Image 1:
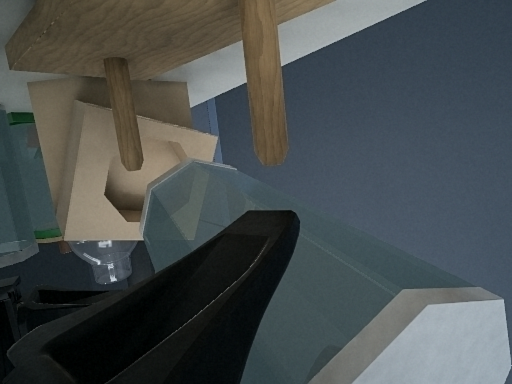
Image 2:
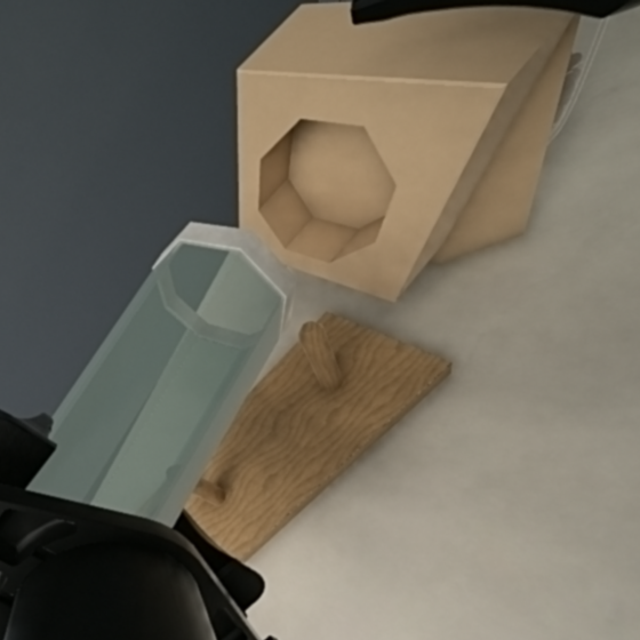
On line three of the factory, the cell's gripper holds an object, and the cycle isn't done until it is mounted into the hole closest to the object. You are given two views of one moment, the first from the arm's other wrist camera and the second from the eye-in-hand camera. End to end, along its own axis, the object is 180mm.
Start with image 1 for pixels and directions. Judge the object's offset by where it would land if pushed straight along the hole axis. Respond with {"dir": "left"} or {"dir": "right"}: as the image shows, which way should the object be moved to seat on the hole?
{"dir": "left"}
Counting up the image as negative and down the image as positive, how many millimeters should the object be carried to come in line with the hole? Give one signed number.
-3.8 mm
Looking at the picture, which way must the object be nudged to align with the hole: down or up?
Up
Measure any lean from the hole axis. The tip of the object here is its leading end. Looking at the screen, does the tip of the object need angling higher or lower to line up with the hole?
Higher
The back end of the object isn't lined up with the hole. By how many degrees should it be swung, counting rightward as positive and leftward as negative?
+10°
